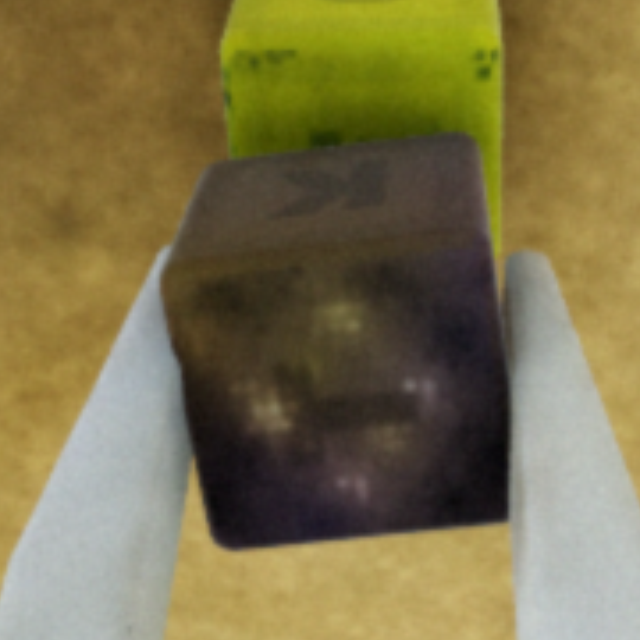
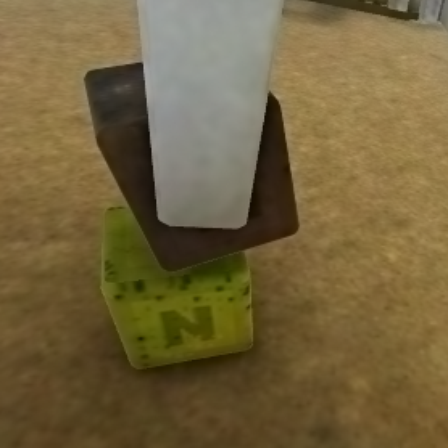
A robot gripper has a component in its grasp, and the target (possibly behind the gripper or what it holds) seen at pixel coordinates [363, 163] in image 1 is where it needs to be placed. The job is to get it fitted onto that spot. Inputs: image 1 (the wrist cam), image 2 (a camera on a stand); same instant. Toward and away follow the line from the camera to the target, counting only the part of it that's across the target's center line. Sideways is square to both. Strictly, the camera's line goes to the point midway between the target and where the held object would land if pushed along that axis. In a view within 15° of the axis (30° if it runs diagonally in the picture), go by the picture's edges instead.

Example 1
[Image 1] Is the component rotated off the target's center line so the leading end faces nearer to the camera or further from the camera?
Further

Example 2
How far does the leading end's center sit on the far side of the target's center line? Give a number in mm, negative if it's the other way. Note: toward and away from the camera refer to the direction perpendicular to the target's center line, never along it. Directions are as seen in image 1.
12.9

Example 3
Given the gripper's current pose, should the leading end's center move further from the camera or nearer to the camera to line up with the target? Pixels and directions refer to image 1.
Nearer

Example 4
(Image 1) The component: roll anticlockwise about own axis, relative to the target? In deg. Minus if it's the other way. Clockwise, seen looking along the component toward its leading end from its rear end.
6

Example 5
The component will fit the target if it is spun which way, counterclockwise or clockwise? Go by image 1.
clockwise
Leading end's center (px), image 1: (357, 267)
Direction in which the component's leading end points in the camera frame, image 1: [0.04, -0.31, 0.95]
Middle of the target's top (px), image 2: (173, 235)
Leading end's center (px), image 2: (220, 219)
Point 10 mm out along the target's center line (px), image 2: (167, 205)
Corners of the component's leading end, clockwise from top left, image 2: (144, 203), (261, 173), (302, 236), (166, 278)
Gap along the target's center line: 5.4 mm
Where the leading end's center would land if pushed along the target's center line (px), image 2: (221, 234)
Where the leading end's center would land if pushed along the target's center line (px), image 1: (358, 245)

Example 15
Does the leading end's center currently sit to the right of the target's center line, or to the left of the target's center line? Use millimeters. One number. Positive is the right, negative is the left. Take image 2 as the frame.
12.9

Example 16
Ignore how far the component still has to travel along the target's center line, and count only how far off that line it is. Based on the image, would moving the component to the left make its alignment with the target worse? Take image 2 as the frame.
No
